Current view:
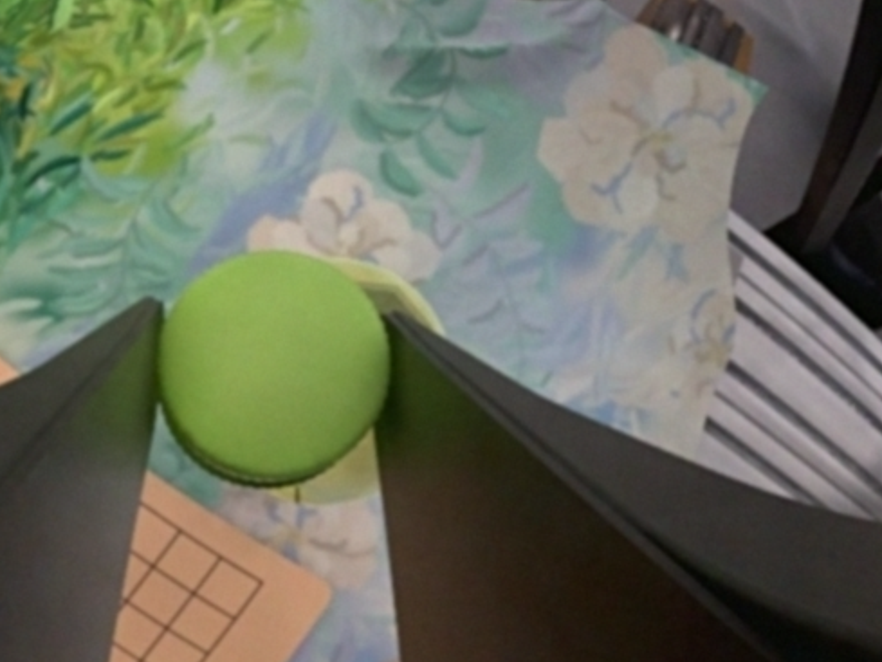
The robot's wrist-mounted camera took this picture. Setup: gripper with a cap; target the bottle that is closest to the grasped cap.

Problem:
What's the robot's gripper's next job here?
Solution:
Move the cap 18.4 mm right and 7.5 mm up in the image. Then slide it straight on.
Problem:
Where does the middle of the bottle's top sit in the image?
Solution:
(365, 347)
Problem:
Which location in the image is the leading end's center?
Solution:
(266, 380)
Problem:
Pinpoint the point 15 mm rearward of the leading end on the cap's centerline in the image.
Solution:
(273, 366)
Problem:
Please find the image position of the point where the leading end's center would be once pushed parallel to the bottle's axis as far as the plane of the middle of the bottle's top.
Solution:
(263, 391)
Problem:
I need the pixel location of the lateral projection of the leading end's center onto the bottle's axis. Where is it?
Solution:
(384, 330)
